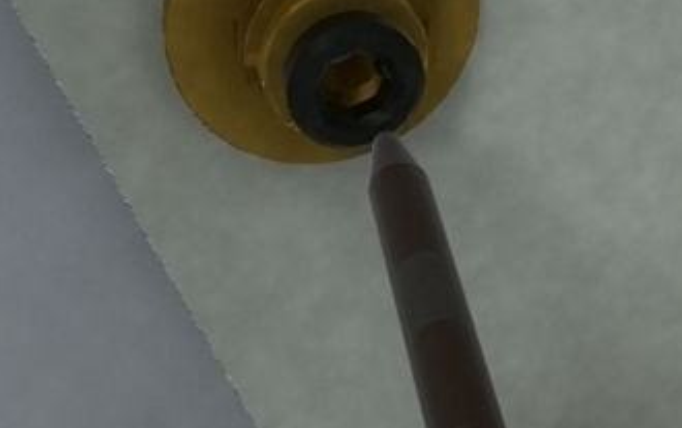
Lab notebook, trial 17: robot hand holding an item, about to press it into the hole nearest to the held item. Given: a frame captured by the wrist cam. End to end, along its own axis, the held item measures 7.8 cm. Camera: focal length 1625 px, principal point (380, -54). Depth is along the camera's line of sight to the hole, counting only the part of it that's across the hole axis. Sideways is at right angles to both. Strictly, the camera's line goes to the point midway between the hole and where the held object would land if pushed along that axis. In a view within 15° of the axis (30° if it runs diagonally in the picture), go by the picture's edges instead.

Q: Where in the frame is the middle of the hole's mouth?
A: (358, 91)

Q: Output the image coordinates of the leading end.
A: (386, 141)

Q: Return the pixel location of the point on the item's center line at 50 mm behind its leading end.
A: (460, 409)

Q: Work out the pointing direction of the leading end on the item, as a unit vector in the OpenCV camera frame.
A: [-0.14, -0.42, 0.90]

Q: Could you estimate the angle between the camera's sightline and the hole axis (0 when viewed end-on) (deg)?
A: 29.8°

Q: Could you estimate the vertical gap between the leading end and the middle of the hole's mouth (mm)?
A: 2 mm

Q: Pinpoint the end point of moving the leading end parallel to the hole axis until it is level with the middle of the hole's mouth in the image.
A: (382, 134)

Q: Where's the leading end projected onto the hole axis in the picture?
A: (362, 98)

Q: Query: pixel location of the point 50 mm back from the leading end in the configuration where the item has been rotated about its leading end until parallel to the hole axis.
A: (507, 380)

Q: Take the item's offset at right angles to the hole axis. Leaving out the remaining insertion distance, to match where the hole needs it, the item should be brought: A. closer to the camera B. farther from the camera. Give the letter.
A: A

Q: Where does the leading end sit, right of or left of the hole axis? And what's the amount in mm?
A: 0 mm

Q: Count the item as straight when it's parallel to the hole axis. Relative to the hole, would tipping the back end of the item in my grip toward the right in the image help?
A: Yes

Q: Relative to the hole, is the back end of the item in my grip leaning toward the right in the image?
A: No

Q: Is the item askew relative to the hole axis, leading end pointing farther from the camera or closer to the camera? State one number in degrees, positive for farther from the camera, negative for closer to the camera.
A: -0.8

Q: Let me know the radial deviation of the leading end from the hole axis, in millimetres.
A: 7 mm
